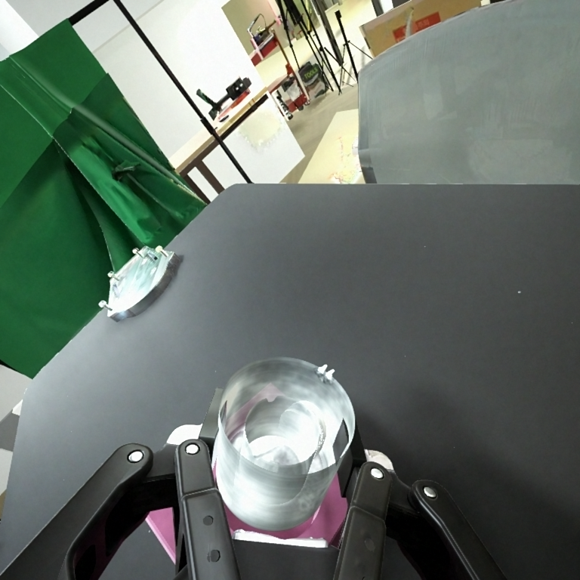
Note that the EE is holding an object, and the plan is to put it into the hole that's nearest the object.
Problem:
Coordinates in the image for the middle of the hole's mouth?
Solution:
(270, 477)
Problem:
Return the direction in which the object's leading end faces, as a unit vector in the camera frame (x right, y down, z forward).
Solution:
[-0.16, 0.84, 0.52]
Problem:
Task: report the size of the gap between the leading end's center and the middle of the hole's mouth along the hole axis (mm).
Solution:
13.7 mm
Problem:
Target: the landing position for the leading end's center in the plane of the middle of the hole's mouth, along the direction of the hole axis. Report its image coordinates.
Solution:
(270, 477)
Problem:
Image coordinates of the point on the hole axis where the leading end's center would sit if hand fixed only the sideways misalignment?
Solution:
(273, 467)
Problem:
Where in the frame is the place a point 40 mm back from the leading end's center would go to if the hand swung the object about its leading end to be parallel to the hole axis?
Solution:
(282, 429)
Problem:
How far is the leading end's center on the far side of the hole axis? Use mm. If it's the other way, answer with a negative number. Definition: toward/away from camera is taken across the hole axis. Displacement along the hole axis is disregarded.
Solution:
0.1
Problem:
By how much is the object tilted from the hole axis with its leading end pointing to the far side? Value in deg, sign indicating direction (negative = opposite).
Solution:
-8
